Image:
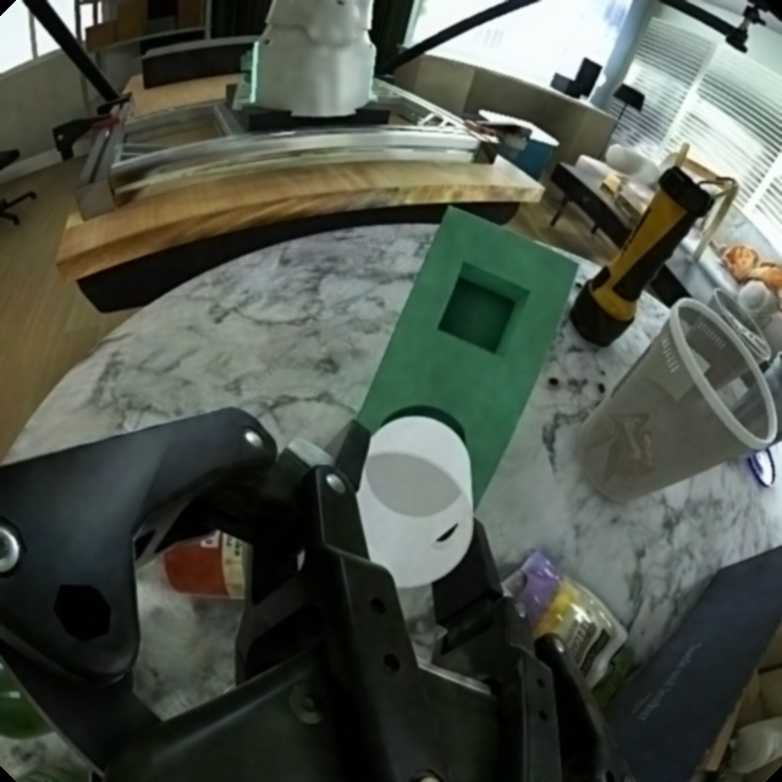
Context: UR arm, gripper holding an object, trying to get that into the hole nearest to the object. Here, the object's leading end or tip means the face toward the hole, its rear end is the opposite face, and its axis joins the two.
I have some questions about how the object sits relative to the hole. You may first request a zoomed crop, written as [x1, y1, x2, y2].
[310, 330, 540, 560]
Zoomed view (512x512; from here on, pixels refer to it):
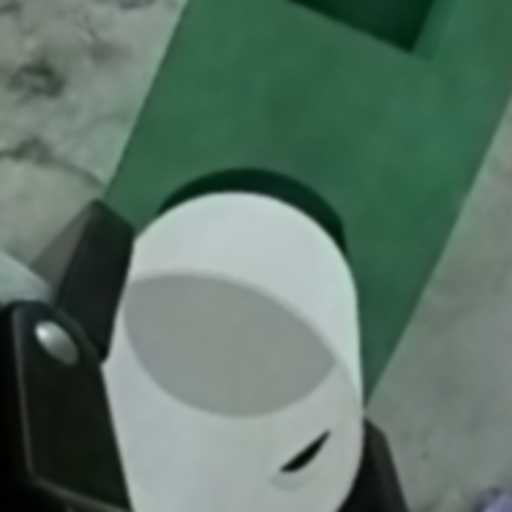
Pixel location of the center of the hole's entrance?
x=242, y=285
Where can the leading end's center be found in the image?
x=235, y=309
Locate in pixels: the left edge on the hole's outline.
x=125, y=282
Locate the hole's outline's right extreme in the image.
x=360, y=286
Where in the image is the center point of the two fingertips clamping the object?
x=203, y=359
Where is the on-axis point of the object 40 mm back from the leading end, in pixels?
x=199, y=404
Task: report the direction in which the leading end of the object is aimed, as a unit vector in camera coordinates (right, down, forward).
[0.19, -0.14, 0.97]
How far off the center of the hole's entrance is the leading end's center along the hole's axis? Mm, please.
Can't tell exactly when looking along the axis: roughly 6 to 24 mm. A side view would settle it.
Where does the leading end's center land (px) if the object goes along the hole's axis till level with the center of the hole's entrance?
x=238, y=294
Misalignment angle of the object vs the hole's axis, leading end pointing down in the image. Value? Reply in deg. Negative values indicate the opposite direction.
-4
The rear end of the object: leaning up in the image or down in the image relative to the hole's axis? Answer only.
Down
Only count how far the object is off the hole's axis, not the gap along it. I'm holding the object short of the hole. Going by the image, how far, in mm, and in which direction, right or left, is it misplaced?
1 mm, left
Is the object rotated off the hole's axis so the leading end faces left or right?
Right
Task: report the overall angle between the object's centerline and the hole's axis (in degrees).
6°
